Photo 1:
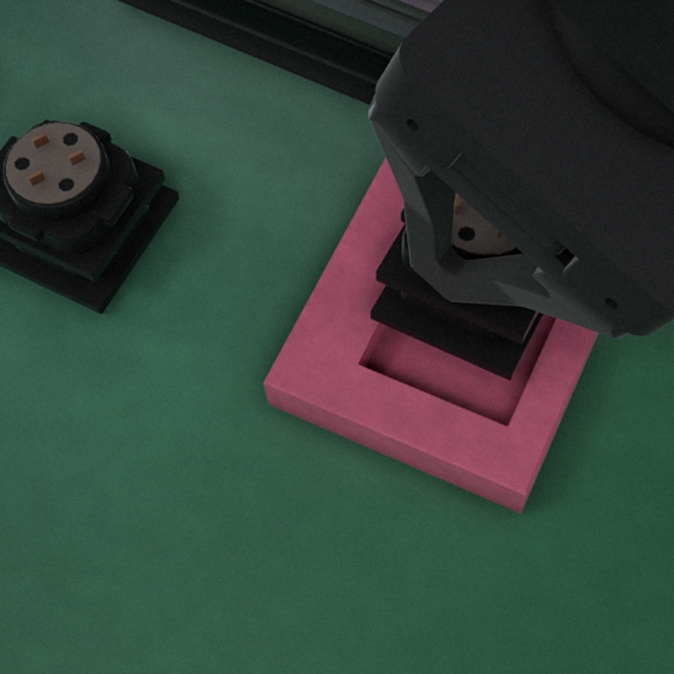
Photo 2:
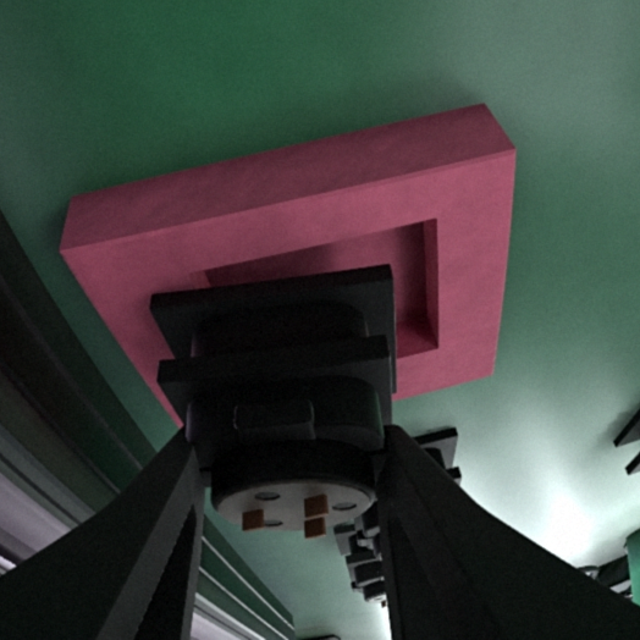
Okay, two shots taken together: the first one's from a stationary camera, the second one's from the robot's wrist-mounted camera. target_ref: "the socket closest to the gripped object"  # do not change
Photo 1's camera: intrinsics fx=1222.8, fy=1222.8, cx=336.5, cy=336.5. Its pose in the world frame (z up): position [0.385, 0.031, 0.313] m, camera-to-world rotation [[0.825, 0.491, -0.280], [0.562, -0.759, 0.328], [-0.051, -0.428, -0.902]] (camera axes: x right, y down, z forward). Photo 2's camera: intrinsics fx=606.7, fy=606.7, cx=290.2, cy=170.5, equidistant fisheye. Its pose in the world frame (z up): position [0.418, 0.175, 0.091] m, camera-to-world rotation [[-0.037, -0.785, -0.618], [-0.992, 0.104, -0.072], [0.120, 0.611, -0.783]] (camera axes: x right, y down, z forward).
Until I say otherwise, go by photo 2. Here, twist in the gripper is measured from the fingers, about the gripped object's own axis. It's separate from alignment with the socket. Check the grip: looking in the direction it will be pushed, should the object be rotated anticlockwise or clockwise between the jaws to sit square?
It should be rotated clockwise between the jaws.
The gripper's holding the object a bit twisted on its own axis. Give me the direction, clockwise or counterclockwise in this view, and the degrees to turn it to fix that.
Clockwise, 9.4°
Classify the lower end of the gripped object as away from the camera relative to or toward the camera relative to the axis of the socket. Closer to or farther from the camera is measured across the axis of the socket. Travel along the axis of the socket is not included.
away
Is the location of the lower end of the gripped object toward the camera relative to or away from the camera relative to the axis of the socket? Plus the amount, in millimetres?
away, 2.5 mm
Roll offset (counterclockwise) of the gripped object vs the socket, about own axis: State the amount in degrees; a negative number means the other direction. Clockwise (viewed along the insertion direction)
-2.2
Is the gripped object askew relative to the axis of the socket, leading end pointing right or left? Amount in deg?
right, 4.4 degrees
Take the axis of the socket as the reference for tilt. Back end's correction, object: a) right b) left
a
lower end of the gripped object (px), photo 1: (474, 286)
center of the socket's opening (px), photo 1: (465, 323)
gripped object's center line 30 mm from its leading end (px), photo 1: (483, 223)
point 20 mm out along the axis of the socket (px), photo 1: (469, 288)
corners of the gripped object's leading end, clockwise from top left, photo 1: (440, 199), (575, 254), (510, 381), (369, 319)
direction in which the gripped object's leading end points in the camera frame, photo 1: [0.02, 0.49, 0.87]
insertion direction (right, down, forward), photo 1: [0.05, 0.43, 0.90]
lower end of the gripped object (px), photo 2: (285, 343)
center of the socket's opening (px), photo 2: (329, 317)
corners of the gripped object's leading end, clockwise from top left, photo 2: (150, 293), (390, 262), (395, 379), (206, 401)
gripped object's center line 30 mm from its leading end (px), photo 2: (292, 480)
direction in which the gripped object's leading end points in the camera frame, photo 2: [-0.05, -0.63, 0.78]
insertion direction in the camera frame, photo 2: [-0.12, -0.61, 0.78]
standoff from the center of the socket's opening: 2.7 mm
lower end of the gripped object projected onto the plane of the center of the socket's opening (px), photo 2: (284, 333)
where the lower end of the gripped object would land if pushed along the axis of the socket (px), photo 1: (473, 291)
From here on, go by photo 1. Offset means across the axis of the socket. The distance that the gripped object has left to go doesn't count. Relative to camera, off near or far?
Far
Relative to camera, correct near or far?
Near
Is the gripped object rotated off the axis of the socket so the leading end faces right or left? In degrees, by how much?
left, 1.2 degrees
